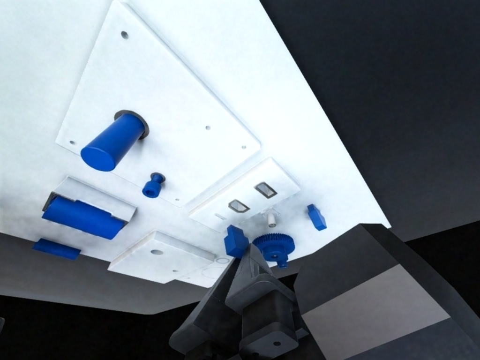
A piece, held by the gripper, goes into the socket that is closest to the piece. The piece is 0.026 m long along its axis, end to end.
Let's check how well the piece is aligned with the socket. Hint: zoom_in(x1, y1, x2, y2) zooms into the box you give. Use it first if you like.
zoom_in(180, 180, 280, 280)
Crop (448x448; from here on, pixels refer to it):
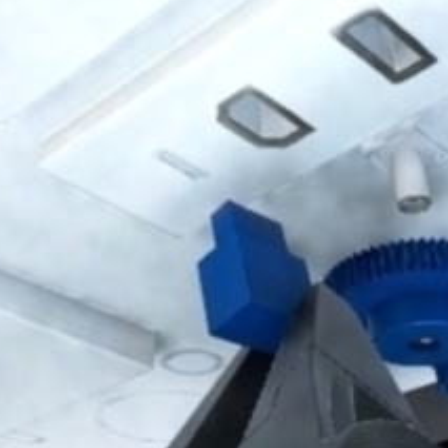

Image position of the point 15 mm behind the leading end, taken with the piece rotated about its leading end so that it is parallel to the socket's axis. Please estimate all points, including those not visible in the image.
(242, 286)

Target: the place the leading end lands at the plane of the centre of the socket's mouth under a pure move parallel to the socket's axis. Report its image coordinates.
(244, 140)

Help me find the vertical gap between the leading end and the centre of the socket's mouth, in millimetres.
22.4

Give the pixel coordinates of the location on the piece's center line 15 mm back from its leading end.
(256, 280)

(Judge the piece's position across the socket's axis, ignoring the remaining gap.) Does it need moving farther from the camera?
No.

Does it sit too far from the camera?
Yes.

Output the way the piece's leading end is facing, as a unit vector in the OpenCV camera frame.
[-0.21, -0.58, 0.78]

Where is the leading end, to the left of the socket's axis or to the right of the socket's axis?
Left

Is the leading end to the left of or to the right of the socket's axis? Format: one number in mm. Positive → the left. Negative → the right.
4.1

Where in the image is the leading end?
(243, 222)

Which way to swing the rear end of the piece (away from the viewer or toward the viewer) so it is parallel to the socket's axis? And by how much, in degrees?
7° away

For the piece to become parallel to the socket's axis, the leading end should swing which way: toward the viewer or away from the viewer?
Toward

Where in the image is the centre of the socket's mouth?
(261, 121)

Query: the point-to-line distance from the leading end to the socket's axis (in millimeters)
8.5
